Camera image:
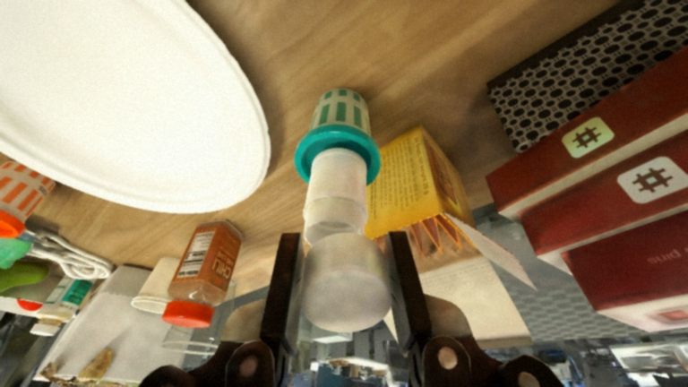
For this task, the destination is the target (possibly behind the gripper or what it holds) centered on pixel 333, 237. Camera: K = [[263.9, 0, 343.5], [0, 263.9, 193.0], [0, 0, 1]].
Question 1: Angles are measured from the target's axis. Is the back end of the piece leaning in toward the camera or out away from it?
toward
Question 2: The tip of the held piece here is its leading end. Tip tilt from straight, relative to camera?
21° away from the camera.
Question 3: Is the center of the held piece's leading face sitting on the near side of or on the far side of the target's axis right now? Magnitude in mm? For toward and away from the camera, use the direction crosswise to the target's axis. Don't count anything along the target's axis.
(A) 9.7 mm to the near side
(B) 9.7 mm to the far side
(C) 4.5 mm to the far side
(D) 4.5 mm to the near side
A
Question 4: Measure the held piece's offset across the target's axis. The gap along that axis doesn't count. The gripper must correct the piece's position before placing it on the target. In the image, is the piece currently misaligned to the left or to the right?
To the right
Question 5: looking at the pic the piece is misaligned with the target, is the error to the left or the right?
to the right
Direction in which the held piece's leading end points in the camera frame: [-0.02, -0.50, 0.87]
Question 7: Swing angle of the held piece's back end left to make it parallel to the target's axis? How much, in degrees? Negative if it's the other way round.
3
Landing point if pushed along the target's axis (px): (346, 227)
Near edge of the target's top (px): (334, 220)
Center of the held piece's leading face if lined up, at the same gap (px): (331, 272)
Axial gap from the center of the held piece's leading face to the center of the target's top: 17.5 mm
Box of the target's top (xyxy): [303, 220, 364, 252]
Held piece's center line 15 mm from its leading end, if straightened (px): (343, 301)
